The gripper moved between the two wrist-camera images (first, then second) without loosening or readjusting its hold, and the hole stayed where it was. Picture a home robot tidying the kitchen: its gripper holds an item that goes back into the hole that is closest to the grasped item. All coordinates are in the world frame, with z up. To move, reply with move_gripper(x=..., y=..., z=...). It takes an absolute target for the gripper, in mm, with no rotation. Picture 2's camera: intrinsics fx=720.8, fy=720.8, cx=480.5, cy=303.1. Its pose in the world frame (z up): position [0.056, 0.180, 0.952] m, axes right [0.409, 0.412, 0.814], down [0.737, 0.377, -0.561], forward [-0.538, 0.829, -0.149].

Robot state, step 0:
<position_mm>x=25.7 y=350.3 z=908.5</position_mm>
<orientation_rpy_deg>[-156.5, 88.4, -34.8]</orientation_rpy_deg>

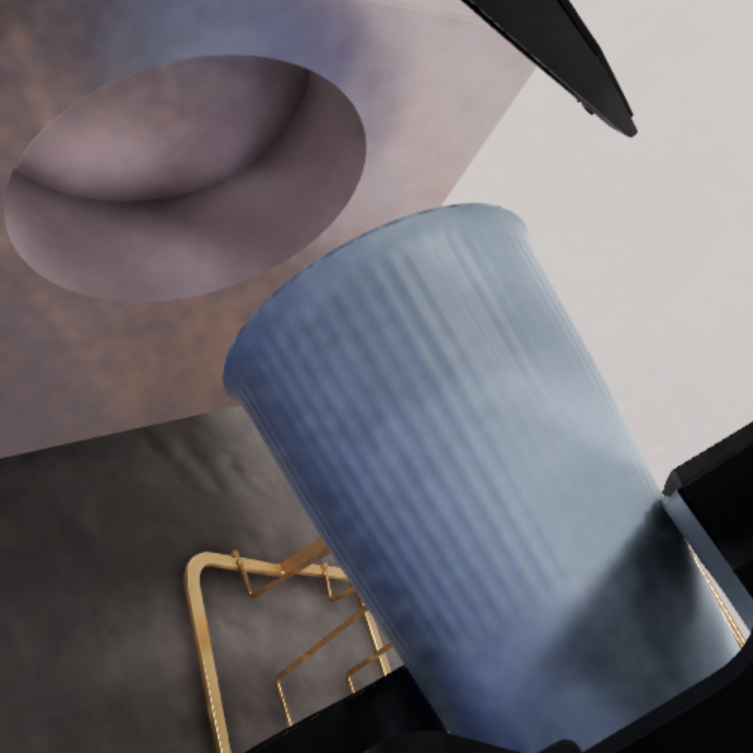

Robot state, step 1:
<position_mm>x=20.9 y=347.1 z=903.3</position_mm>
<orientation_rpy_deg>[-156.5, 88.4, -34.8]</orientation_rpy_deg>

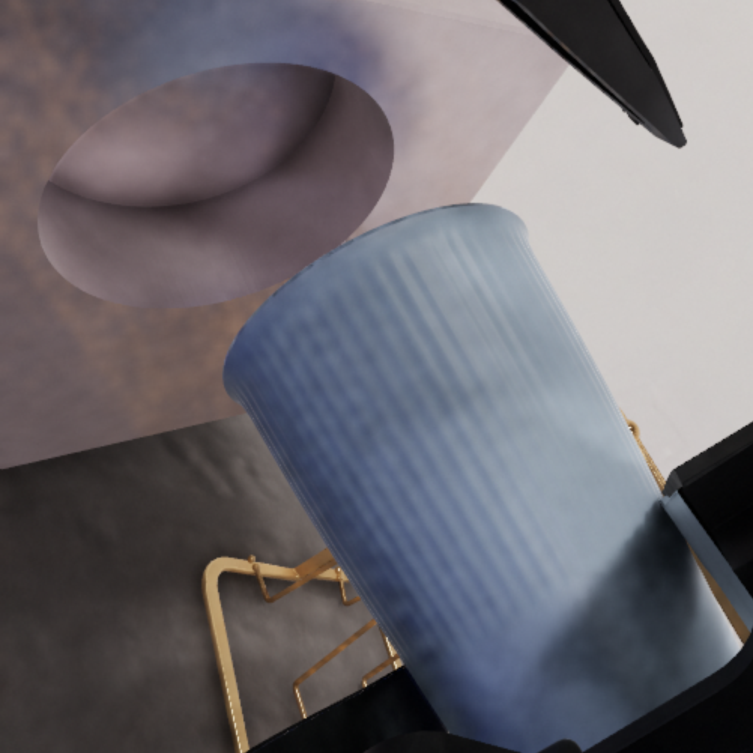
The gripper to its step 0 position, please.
move_gripper(x=25.7, y=350.3, z=908.5)

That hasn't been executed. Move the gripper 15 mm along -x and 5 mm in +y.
move_gripper(x=5.9, y=352.1, z=903.3)
